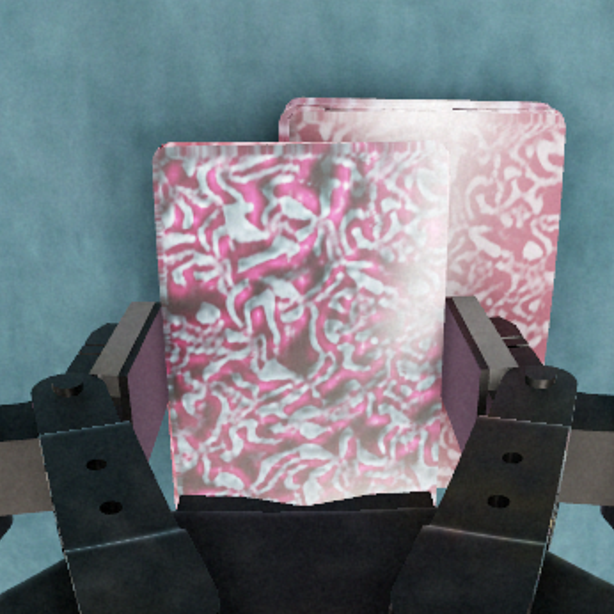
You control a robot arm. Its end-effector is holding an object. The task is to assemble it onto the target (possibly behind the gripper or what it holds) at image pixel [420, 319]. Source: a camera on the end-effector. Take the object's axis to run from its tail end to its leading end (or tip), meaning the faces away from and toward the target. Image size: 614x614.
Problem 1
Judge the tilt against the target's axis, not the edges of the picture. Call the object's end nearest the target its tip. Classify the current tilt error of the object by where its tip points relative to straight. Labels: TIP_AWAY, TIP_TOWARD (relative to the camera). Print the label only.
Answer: TIP_AWAY
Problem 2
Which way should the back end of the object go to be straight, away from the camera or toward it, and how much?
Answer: Away from the camera, 1.6 degrees.
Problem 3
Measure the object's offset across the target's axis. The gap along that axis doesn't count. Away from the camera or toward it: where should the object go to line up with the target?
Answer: Toward it
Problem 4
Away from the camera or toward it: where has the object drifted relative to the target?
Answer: Away from it
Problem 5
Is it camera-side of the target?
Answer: No.
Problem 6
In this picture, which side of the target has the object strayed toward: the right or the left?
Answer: It has strayed toward the left.
